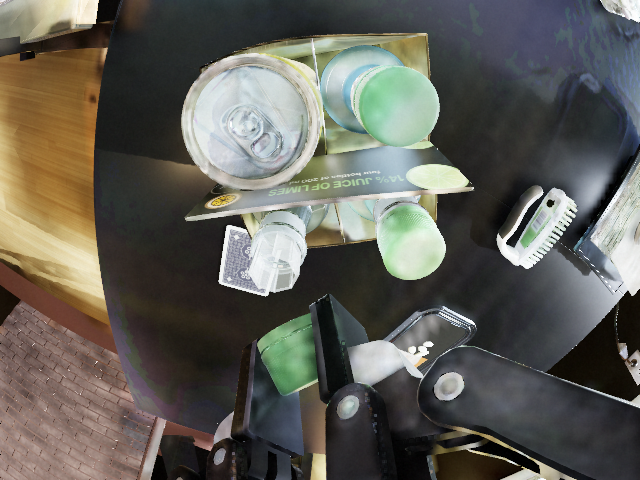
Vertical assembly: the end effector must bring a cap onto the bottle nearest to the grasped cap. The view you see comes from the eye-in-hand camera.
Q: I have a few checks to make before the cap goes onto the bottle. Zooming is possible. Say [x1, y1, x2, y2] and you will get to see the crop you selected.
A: [170, 210, 380, 420]
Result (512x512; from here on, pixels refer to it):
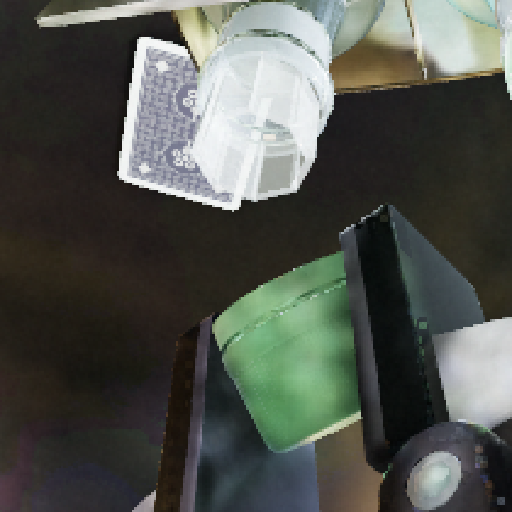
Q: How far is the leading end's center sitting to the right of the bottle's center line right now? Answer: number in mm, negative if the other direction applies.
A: 10
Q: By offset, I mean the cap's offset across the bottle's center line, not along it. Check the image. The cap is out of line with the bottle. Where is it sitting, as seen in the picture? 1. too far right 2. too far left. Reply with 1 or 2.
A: 1
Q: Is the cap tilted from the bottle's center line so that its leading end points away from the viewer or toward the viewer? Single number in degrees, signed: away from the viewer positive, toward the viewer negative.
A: -21
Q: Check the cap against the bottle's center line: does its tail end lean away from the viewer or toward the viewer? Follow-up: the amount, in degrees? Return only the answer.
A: 21° away
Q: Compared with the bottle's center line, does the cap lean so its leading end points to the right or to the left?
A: Left
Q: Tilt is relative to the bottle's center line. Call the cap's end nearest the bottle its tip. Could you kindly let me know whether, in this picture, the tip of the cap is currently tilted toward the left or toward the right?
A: The tip is tilted toward the left.
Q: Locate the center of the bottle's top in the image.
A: (251,156)
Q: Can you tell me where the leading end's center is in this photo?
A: (296,293)
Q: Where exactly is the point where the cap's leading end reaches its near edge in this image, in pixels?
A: (323,256)
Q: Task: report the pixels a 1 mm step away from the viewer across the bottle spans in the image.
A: 4.5
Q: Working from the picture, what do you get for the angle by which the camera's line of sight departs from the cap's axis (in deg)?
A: 77
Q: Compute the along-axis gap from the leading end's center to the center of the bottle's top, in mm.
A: 28
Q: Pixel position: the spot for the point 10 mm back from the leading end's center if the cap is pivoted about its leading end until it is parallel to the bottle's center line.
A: (290,354)
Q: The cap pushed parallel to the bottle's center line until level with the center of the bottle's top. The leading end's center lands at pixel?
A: (310,159)
